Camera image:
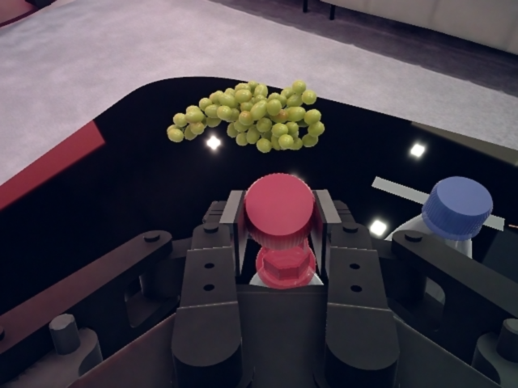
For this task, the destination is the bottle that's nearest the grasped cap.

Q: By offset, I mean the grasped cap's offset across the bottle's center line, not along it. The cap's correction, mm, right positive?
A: 2.5 mm
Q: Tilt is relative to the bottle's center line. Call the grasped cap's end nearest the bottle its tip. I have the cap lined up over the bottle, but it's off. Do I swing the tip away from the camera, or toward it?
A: Toward the camera.
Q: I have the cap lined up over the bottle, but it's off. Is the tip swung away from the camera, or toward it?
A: Away from the camera.
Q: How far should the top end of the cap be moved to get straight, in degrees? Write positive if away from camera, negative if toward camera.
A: +15°
